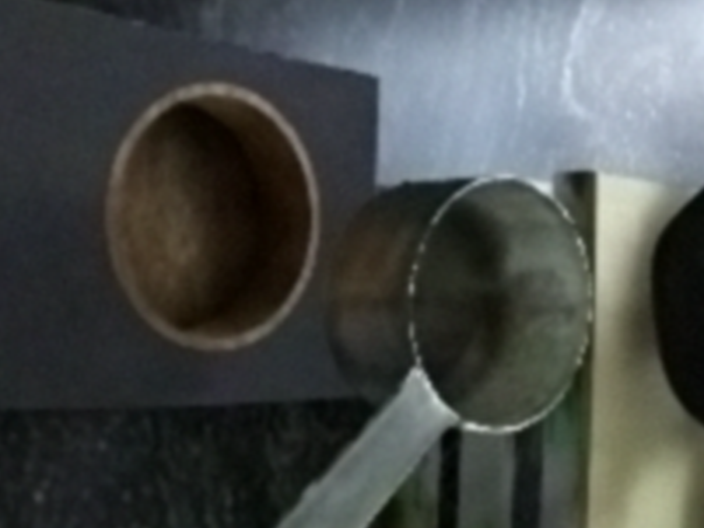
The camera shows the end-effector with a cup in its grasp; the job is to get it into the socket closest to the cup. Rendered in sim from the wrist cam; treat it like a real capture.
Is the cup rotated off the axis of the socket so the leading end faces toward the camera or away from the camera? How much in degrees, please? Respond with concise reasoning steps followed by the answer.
If it were straight, the cup would be seen about 48° from end-on
It's seen about 41° from end-on
Its back end leans 48 - 41 = 7° toward the camera, so its leading end points away from the camera
So: 7 degrees away
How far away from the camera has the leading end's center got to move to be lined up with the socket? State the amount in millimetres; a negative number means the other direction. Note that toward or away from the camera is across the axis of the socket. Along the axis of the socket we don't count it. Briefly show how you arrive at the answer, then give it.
Leading end at (410,300), socket at (220,216)
Gap along the axis ≈ 29.7 mm
Pushed straight in, it lands at (298,293)
Its miss has a component of 80.0 px away from the camera
Scale that way ≈ 4.04 px/mm
Offset = 80.0 / 4.04 = 19.8 mm
So: -19.8
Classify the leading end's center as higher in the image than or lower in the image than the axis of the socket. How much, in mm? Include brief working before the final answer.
Leading end at (410,300), socket at (220,216)
Gap along the axis ≈ 29.7 mm
Pushed straight in, it lands at (298,293)
Its miss has a component of 73.3 px down in the image
Scale that way ≈ 5.2 px/mm
Offset = 73.3 / 5.2 = 14.1 mm
So: 14.1 mm lower
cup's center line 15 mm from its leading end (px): (469,303)
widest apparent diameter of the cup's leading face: 226 px
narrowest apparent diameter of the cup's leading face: 174 px
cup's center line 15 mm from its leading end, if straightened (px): (476,303)
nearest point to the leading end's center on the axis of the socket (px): (331,217)
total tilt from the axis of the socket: 7 degrees
